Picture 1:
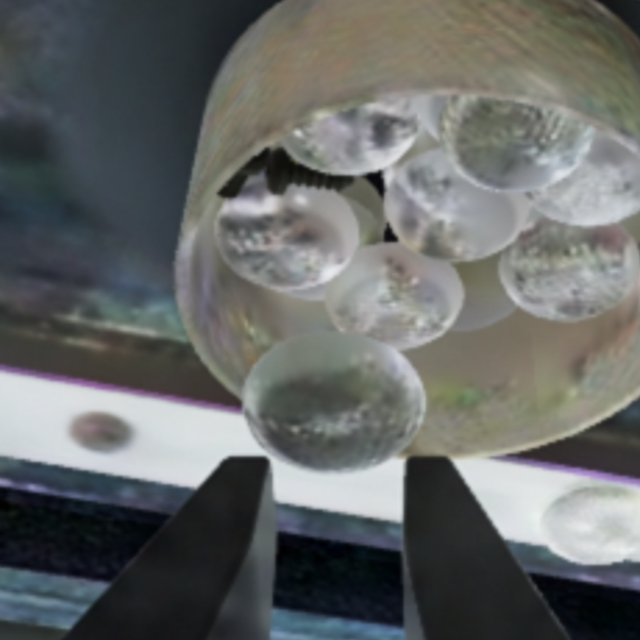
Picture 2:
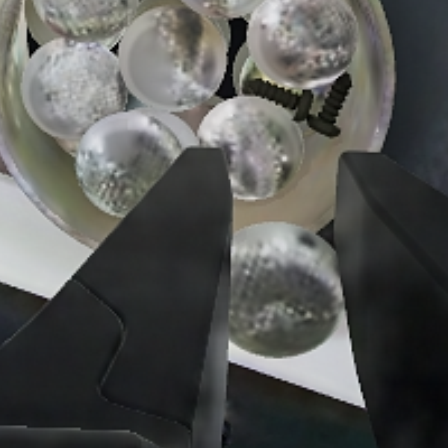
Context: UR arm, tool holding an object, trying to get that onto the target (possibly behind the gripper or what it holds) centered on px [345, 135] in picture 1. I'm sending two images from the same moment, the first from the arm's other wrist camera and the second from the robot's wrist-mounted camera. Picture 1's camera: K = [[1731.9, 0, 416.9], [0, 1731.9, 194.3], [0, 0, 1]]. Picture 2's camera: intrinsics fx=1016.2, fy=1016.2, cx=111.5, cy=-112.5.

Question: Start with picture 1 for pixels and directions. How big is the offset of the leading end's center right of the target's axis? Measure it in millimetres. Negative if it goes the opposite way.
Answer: -0.5
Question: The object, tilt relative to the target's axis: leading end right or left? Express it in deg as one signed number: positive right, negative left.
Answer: 0
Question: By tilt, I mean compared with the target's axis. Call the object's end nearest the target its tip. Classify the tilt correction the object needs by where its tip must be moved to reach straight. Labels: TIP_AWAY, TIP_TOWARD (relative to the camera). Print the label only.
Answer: TIP_TOWARD
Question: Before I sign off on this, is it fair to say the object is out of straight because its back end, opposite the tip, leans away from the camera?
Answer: No
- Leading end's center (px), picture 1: (333, 396)
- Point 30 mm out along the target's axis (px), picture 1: (340, 357)
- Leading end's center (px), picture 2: (275, 285)
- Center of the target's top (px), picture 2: (250, 157)
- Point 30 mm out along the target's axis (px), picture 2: (267, 262)
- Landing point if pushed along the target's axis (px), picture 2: (254, 158)
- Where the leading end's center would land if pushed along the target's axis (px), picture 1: (340, 134)
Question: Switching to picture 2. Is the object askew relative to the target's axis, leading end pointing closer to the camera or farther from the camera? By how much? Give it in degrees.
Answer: Closer, 5 deg
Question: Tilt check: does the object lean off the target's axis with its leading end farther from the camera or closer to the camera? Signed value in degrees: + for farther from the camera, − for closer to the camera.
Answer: -5
